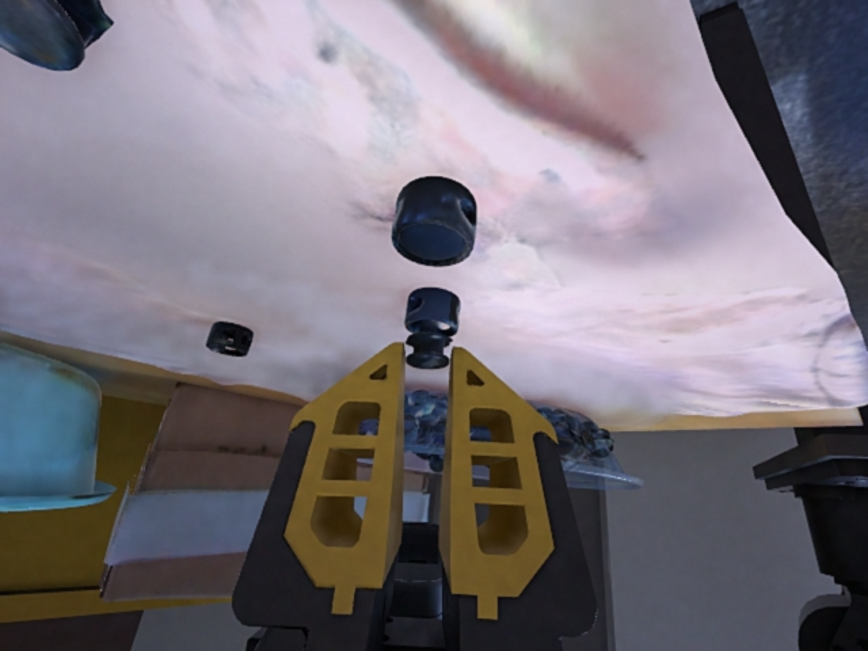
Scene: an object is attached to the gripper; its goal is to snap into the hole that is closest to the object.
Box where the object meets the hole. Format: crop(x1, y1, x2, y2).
crop(380, 280, 520, 420)
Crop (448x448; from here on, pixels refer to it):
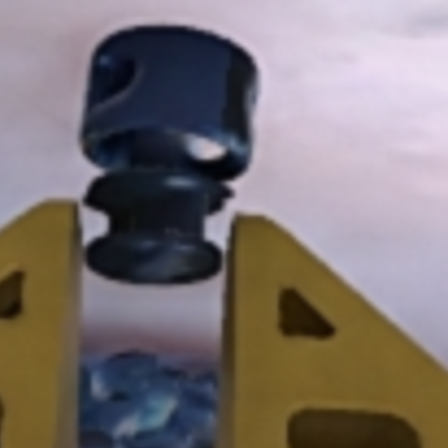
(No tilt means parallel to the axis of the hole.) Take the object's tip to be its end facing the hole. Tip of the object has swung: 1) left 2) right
1
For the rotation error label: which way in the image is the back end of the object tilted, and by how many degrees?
Right, 4°
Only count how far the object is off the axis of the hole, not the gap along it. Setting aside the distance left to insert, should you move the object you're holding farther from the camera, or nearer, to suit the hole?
Nearer
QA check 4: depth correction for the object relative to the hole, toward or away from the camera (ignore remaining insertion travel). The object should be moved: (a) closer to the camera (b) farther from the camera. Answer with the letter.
a
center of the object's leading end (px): [156, 191]
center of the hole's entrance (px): [164, 158]
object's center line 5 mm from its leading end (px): [154, 240]
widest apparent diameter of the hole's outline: 142 px
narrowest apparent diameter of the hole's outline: 53 px
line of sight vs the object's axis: 69°
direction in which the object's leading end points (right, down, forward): [0.04, -0.92, 0.39]
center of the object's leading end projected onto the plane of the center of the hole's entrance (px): [159, 170]
